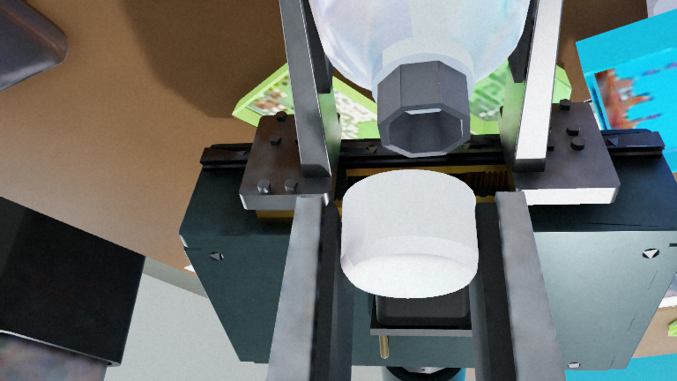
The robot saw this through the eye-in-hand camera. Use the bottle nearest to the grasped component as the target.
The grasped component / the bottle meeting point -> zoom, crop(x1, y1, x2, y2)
crop(290, 30, 540, 280)
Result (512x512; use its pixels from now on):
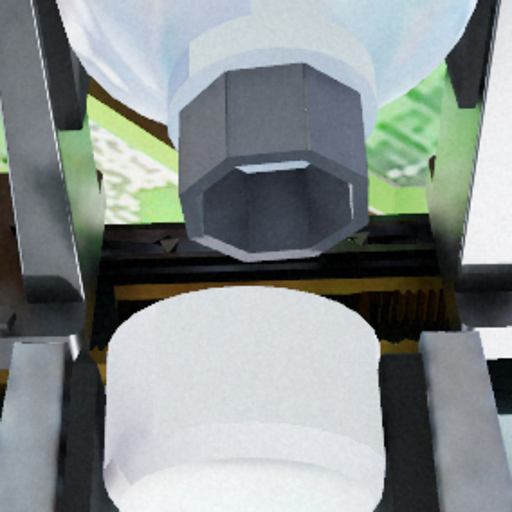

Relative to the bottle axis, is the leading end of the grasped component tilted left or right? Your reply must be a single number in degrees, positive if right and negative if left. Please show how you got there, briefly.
Leading end at (241, 357)
10 mm back along its center line: (244, 472)
If it were straight, that would be at (243, 472)
The difference has a component of 0.8 px right
At about 13.04 px/mm, that's 0.8 / 13.04 = 0.1 mm
Its tail end leans asin(0.1 / 10) = 1° that way, so its leading end points left
So: -1

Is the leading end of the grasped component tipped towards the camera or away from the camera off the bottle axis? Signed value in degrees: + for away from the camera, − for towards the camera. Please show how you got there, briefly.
Leading end at (241, 357)
10 mm back along its center line: (244, 472)
If it were straight, that would be at (243, 472)
The difference has a component of 0.5 px towards the camera
At about 4.98 px/mm, that's 0.5 / 4.98 = 0.1 mm
Its tail end leans asin(0.1 / 10) = 1° that way, so its leading end points away from the camera
So: 1
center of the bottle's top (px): (274, 209)
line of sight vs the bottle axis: 55°
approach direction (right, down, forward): [0.04, -0.87, 0.49]
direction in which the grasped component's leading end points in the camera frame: [0.04, -0.87, 0.50]
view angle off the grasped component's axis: 61°
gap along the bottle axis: 14.3 mm
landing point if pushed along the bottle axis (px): (238, 213)
